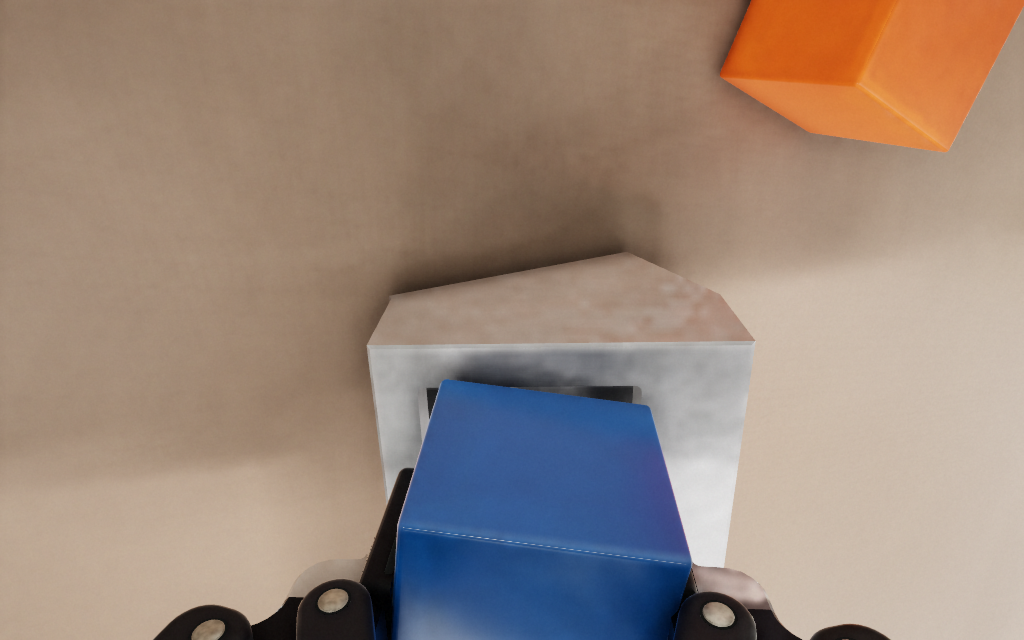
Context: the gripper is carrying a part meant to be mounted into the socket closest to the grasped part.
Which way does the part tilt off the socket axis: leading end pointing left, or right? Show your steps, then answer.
Leading end at (532, 474)
30 mm back along its center line: (529, 566)
If it were straight, that would be at (533, 565)
The difference has a component of 4.1 px left
At about 4.89 px/mm, that's 4.1 / 4.89 = 0.8 mm
Its tail end leans asin(0.8 / 30) = 2° that way, so its leading end points right
=> Right
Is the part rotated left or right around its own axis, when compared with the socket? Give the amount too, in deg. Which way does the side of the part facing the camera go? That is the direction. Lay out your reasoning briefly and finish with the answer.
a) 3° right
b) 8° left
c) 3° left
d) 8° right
Across its leading end, its midline runs from (434, 462) to (630, 487)
Matched to the socket, that would run from (434, 473) to (632, 476)
So it's rolled about 8° right
=> d
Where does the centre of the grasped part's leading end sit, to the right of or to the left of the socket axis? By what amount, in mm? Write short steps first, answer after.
Leading end at (532, 474), socket at (530, 479)
Gap along the axis ≈ 2.7 mm
Pushed straight in, it lands at (532, 468)
Its miss has a component of 2.3 px right
Scale that way ≈ 3.97 px/mm
Offset = 2.3 / 3.97 = 0.6 mm
=> 0.6 mm right
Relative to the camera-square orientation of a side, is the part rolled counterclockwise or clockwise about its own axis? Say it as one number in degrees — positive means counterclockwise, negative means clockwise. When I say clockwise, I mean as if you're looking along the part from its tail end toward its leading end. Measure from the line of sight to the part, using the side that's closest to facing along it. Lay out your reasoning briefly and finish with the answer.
Across its leading end, its midline runs from (434, 462) to (630, 487)
Square to the camera, that would run from (434, 470) to (632, 479)
So it's rolled about 6° clockwise
=> -6
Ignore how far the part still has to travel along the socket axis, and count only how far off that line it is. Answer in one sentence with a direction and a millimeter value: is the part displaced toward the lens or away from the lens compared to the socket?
It is displaced 3.3 mm toward the lens.
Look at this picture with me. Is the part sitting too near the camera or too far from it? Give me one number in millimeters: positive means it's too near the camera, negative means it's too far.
+3.3 mm
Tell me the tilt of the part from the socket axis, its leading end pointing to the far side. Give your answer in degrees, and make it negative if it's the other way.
-1
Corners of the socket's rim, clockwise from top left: (416, 387), (642, 385), (630, 560), (433, 560)
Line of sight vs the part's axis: 38°
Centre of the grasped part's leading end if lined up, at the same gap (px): (530, 485)
